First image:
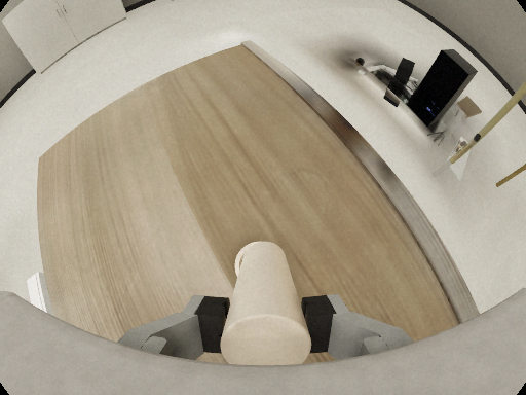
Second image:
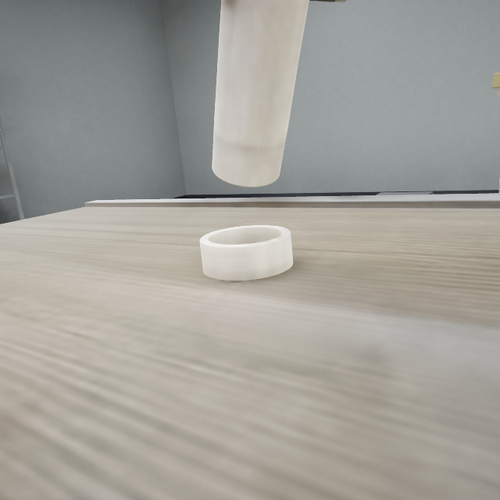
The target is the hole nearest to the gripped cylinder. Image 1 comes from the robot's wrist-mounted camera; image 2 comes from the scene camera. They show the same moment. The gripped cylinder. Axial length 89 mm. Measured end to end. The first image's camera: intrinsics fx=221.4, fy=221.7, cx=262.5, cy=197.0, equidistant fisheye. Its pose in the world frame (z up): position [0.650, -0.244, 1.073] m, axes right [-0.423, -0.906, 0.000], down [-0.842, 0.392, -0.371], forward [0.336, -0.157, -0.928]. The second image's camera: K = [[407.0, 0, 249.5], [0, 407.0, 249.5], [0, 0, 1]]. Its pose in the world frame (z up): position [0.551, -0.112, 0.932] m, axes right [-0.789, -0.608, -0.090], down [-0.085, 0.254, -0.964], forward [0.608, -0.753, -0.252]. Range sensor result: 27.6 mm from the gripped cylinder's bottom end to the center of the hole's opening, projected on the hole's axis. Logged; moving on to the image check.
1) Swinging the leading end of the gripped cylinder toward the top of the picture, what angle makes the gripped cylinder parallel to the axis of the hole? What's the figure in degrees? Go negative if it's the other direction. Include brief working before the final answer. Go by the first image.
Leading end at (264, 261)
50 mm back along its center line: (264, 297)
If it were straight, that would be at (265, 251)
The difference has a component of 45.0 px toward the bottom of the picture
At about 2.11 px/mm, that's 45.0 / 2.11 = 21.3 mm
Its tail end leans asin(21.3 / 50) = 25° that way, so its leading end points toward the top of the picture
So: -25
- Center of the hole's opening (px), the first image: (259, 265)
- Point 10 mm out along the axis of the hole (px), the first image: (259, 264)
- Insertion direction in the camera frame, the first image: [0.00, 0.37, 0.93]
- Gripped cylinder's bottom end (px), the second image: (245, 170)
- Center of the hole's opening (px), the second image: (244, 235)
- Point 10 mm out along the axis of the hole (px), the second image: (242, 213)
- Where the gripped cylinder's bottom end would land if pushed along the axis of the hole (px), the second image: (251, 233)
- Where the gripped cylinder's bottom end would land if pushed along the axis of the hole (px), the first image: (264, 264)

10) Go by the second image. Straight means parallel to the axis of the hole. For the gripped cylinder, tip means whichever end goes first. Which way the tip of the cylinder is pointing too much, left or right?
It points too much to the left.

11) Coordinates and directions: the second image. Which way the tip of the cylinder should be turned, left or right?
It should be turned to the right.
